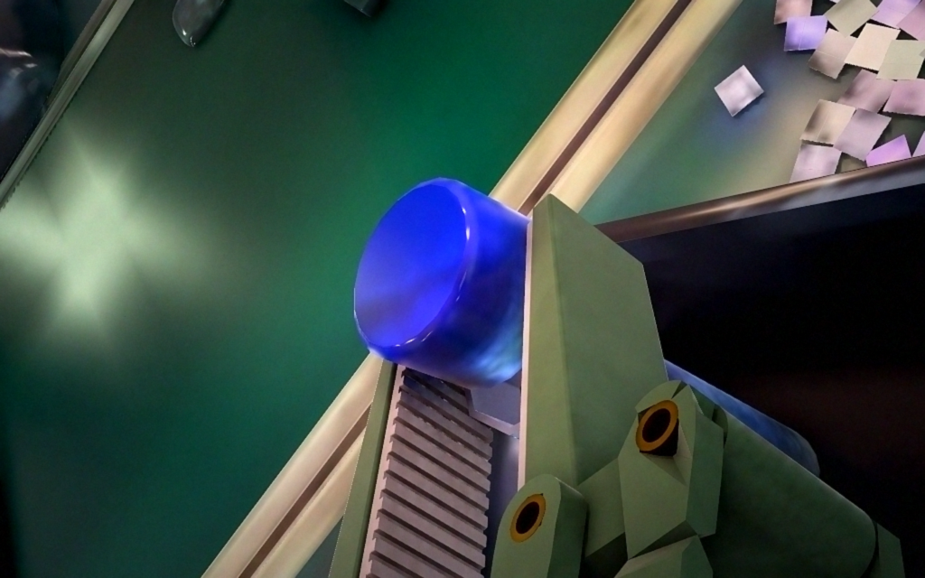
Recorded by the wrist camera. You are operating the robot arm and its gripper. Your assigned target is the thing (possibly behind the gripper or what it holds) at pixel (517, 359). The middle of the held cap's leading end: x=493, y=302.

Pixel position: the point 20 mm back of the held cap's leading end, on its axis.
x=414, y=267
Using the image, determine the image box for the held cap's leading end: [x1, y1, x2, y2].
[433, 218, 560, 389]
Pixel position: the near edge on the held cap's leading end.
x=550, y=328
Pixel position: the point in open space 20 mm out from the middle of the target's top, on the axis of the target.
x=447, y=326
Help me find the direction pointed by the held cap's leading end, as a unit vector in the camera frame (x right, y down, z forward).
[0.73, 0.32, 0.61]
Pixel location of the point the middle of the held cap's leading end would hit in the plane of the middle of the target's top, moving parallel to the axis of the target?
x=507, y=309
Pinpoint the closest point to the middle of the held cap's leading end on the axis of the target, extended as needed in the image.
x=504, y=352
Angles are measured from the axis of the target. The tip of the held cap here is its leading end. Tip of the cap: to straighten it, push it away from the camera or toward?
Away
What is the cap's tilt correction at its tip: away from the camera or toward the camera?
The tip needs 6° away from the camera.
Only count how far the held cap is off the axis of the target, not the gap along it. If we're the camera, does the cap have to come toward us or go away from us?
toward us
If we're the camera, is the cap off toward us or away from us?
away from us
